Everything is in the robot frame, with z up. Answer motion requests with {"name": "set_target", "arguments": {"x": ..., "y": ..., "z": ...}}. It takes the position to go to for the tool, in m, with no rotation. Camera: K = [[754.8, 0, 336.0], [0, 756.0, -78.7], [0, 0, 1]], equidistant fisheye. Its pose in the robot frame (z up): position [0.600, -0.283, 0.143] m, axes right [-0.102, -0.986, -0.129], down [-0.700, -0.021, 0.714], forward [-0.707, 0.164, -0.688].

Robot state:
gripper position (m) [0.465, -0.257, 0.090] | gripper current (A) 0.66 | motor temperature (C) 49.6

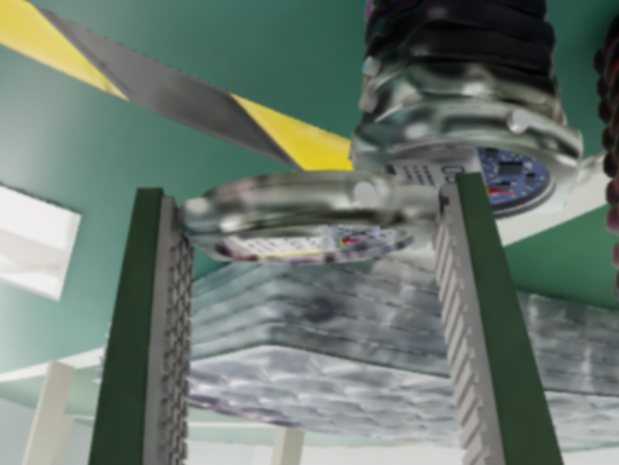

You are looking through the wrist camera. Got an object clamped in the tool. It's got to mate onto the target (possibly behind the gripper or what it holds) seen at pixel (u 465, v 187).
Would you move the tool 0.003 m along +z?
{"name": "set_target", "arguments": {"x": 0.465, "y": -0.257, "z": 0.093}}
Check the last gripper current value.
0.66 A
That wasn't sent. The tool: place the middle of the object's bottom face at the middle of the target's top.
{"name": "set_target", "arguments": {"x": 0.454, "y": -0.286, "z": 0.081}}
